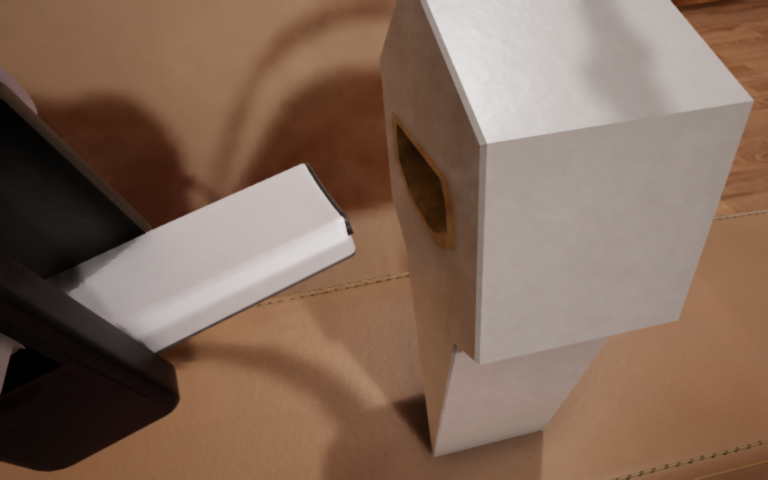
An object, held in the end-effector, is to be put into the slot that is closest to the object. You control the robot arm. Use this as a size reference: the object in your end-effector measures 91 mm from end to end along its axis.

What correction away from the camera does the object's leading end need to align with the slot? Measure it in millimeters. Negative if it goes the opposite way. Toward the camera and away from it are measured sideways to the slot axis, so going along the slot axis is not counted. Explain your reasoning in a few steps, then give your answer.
Leading end at (333, 203), slot at (418, 180)
Gap along the axis ≈ 17.1 mm
Pushed straight in, it lands at (422, 188)
Its miss has a component of 3.4 px closer to the camera
Scale that way ≈ 1.15 px/mm
Offset = 3.4 / 1.15 = 3.0 mm
So: 3.0
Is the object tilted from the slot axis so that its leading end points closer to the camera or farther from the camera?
Farther
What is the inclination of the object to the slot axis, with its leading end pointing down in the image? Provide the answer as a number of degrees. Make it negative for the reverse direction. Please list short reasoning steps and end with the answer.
Leading end at (333, 203)
30 mm back along its center line: (178, 277)
If it were straight, that would be at (165, 231)
The difference has a component of 46.3 px down in the image
At about 5.71 px/mm, that's 46.3 / 5.71 = 8.1 mm
Its rear end leans asin(8.1 / 30) = 16° that way, so its leading end points up in the image
So: -16
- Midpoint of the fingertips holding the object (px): (115, 332)
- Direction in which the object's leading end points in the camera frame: [0.88, -0.44, 0.16]
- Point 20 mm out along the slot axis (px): (316, 198)
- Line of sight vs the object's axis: 85°
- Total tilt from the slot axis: 16°
